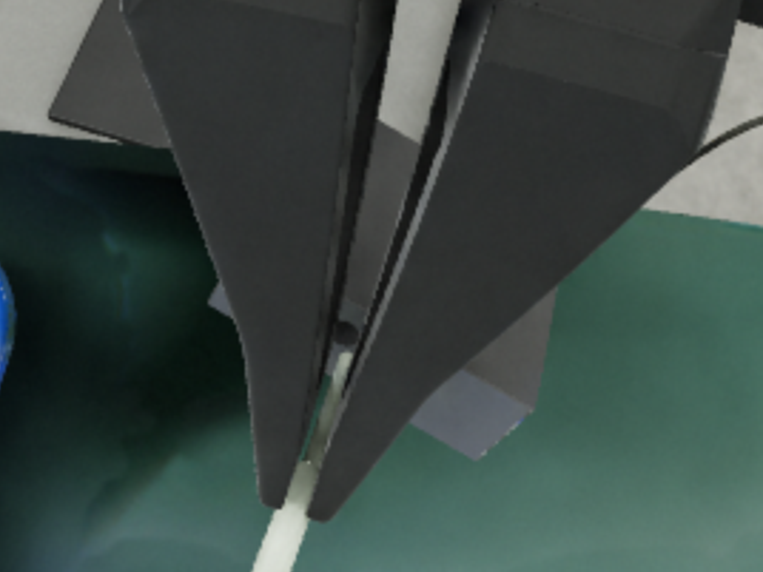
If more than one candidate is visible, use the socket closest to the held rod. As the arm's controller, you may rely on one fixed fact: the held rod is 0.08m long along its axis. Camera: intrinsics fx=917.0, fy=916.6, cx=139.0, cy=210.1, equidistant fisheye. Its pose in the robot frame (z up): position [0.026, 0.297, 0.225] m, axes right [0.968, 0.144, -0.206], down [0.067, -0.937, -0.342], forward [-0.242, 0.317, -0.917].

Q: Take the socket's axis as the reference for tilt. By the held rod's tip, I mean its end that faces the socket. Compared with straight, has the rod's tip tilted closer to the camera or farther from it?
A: Closer to the camera.
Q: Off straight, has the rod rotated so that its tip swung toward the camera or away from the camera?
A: Toward the camera
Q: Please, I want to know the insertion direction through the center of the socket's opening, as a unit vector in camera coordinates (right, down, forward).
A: [0.44, -0.56, 0.70]
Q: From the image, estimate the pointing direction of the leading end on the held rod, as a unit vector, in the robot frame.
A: [0.17, 0.87, -0.47]
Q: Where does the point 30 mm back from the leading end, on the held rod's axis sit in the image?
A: [289, 522]
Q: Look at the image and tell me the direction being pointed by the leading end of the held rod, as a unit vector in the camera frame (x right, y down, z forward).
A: [0.39, -0.64, 0.66]
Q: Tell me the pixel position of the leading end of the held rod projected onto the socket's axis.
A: [330, 360]
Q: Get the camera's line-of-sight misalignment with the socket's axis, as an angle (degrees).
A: 46 degrees
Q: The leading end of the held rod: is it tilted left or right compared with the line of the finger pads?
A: right
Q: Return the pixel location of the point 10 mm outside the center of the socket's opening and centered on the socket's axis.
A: [324, 376]
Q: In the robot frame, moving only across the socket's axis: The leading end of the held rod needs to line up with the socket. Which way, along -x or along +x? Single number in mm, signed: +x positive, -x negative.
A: -2.5
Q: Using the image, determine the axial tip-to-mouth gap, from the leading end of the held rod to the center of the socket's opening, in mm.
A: 6.5 mm
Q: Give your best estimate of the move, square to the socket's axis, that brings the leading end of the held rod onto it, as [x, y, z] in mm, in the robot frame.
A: [-2.5, -0.6, -1.9]
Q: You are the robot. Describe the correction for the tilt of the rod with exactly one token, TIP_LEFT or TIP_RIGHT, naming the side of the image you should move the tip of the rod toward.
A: TIP_RIGHT
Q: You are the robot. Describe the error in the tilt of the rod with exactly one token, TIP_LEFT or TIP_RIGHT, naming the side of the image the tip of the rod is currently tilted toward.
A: TIP_LEFT
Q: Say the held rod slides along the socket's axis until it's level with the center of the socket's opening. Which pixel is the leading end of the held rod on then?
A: [359, 328]
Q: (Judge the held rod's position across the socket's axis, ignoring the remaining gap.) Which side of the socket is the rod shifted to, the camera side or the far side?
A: The camera side, 2.5 mm.
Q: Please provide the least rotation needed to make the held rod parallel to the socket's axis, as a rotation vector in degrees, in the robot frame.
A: [-5, -1, -3]
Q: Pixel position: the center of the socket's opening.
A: [343, 333]
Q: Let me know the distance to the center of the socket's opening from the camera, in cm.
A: 14.7 cm
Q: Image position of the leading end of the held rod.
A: [347, 356]
